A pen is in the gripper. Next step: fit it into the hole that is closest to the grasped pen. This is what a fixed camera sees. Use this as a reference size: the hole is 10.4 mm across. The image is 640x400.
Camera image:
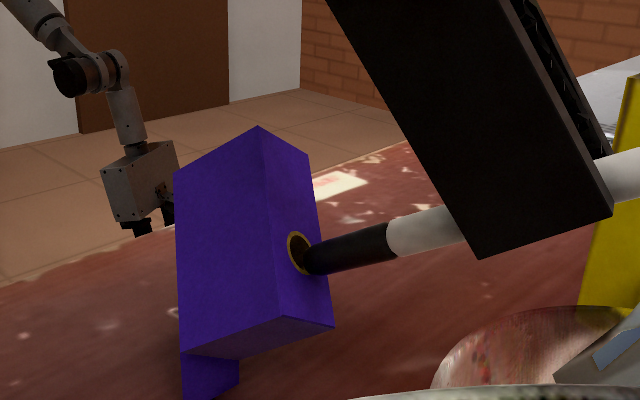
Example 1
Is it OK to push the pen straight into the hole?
Not yet. Swing the pen's tail end 5.2° toward the top of the picture and 6.1° away from the viewer, pivoting on its leading end. Move the pen 3.3 mm toward the top of the picture and 0.6 mm toward the viewer. Then slide it straight in.
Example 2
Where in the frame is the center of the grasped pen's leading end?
[308, 262]
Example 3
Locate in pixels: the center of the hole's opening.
[301, 252]
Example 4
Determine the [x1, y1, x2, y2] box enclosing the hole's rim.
[289, 235, 312, 270]
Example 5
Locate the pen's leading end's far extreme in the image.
[316, 259]
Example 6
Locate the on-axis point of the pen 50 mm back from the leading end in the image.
[473, 217]
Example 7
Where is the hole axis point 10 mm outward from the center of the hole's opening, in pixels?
[330, 240]
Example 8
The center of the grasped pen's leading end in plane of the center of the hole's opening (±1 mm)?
Yes
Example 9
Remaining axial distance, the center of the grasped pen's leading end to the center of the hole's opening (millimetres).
0.7 mm
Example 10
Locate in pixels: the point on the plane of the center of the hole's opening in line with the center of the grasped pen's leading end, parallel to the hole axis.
[306, 263]
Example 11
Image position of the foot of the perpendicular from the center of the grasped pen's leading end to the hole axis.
[303, 251]
